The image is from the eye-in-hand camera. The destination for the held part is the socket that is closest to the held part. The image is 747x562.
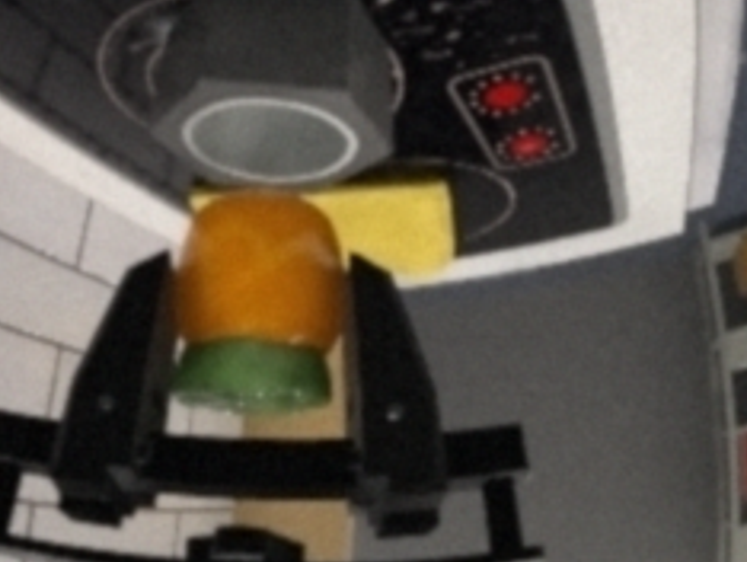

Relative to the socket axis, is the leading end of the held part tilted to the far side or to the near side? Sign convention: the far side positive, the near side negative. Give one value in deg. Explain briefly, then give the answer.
If it were straight, the held part would be seen about 69° from end-on
It's seen about 63° from end-on
Its rear end leans 69 - 63 = 6° to the near side, so its leading end points to the far side
Answer: 6
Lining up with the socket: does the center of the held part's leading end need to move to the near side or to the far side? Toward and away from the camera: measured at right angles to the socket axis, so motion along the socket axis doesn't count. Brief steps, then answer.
Leading end at [264, 215], socket at [269, 144]
Gap along the axis ≈ 17.9 mm
Pushed straight in, it lands at [270, 150]
Its miss has a component of 5.3 px to the far side
Scale that way ≈ 1.83 px/mm
Offset = 5.3 / 1.83 = 2.9 mm
Answer: near side
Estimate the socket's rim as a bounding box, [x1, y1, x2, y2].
[191, 103, 349, 178]
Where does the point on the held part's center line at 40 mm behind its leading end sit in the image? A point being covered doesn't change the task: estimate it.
[254, 377]
